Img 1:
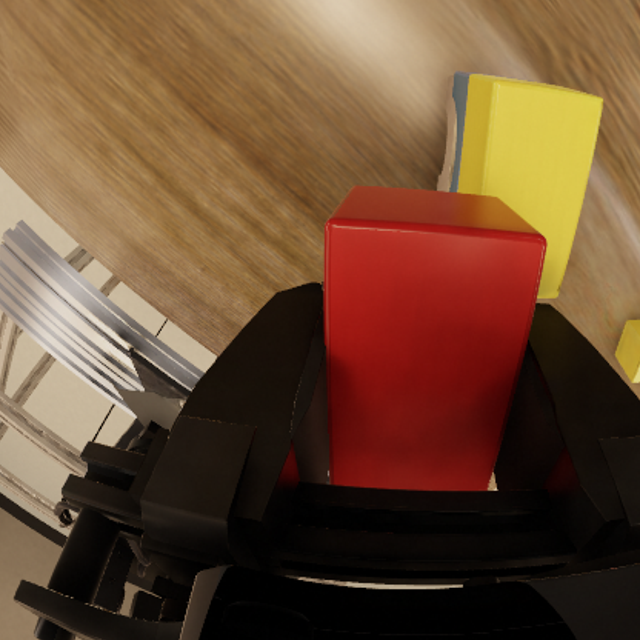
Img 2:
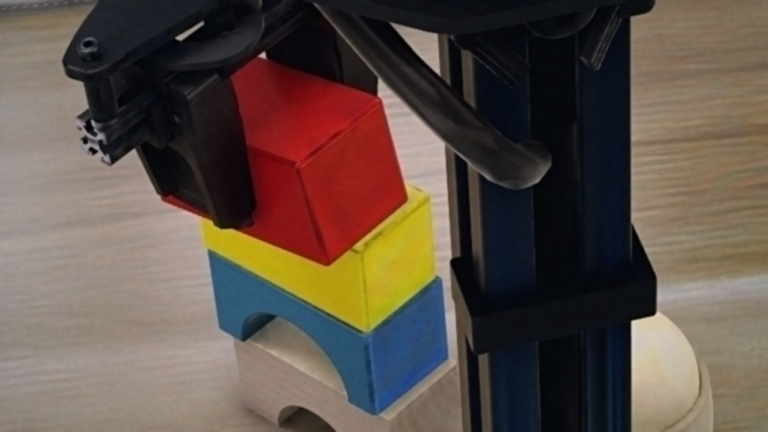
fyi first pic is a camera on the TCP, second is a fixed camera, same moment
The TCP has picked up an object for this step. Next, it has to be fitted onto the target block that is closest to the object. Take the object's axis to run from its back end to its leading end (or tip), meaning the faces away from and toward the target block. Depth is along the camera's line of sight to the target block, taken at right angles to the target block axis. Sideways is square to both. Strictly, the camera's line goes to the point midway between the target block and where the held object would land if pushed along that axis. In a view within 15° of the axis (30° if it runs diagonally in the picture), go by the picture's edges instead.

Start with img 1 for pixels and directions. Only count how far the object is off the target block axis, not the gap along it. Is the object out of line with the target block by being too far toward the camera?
No

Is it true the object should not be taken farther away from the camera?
Yes

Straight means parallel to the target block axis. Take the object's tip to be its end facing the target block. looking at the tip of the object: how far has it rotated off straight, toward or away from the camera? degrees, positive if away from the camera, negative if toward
+9°

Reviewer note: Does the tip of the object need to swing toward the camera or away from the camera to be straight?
The tip needs to swing 9° toward the camera.

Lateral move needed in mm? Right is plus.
38 mm

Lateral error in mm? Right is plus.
-38 mm
